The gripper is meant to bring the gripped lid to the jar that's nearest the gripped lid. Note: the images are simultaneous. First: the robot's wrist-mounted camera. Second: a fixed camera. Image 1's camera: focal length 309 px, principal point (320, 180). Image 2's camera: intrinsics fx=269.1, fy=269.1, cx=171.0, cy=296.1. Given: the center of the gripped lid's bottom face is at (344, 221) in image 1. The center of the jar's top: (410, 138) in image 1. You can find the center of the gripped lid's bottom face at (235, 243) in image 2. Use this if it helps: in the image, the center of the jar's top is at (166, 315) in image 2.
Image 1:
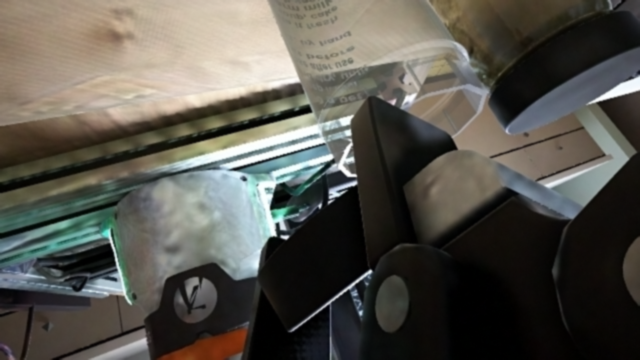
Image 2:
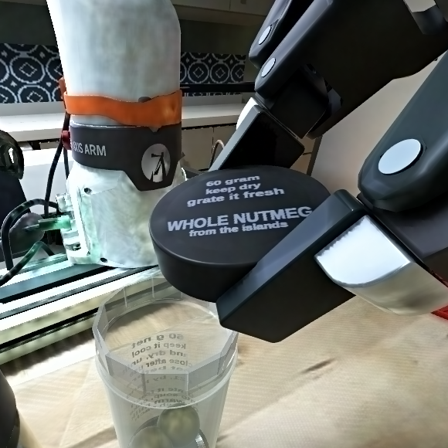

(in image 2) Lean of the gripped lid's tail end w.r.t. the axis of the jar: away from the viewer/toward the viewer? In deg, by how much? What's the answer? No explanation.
toward, 11.6°
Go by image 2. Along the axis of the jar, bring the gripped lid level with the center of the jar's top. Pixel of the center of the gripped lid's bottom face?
(228, 284)
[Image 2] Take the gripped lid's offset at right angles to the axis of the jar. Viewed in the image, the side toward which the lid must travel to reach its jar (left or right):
Left
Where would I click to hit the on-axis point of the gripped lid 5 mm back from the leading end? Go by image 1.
(356, 237)
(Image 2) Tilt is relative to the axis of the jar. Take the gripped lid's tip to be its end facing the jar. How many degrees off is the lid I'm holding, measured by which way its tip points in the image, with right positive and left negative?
9.2°
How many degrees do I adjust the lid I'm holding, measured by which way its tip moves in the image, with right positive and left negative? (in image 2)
-9.2°
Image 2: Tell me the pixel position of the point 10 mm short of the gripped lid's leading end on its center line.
(234, 216)
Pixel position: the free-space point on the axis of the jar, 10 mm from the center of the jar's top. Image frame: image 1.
(426, 168)
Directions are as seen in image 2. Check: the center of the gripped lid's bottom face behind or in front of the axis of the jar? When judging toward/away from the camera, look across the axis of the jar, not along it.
behind
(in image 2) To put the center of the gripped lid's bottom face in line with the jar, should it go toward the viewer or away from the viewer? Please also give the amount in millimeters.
toward, 19 mm
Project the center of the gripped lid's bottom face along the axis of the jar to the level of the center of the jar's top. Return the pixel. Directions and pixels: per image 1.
(322, 167)
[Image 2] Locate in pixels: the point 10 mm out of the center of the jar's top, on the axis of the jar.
(165, 288)
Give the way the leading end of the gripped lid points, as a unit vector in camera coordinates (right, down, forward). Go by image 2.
[0.19, 0.65, 0.73]
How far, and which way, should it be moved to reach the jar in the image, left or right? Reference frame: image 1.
25 mm right
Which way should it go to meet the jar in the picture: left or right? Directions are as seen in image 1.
Right
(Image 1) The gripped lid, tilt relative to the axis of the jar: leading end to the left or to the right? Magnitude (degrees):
left, 14.4°
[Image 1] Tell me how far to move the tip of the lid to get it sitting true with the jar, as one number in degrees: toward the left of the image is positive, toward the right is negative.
-14.4°
